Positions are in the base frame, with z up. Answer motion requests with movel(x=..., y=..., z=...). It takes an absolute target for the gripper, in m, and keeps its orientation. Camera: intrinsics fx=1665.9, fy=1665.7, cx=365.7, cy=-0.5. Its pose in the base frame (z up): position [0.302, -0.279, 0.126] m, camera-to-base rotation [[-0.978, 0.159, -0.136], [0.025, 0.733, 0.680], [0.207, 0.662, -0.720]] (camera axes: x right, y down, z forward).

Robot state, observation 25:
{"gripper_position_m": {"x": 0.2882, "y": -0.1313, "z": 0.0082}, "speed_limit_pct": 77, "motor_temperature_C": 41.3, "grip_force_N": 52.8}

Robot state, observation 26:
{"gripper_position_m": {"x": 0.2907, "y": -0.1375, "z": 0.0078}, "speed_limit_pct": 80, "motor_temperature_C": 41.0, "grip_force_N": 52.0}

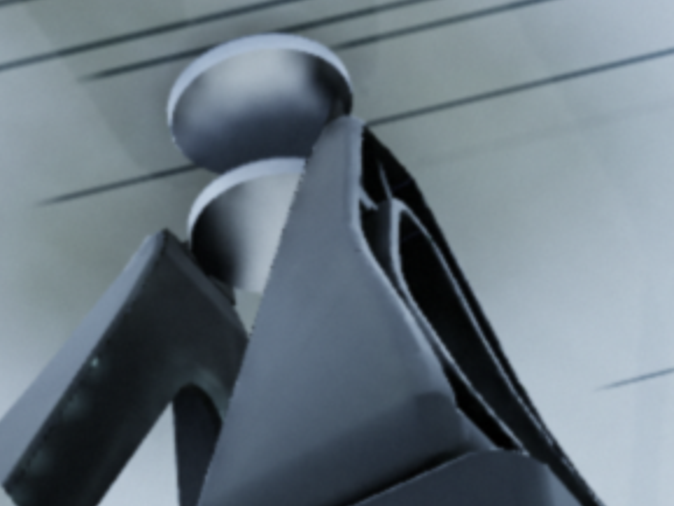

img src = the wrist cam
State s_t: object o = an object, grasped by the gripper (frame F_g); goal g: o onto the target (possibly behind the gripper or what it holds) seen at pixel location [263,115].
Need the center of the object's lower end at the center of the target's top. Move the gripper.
movel(x=0.2910, y=-0.1494, z=0.0041)
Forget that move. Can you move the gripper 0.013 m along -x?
movel(x=0.2777, y=-0.1375, z=0.0078)
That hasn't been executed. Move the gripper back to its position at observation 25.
movel(x=0.2882, y=-0.1313, z=0.0082)
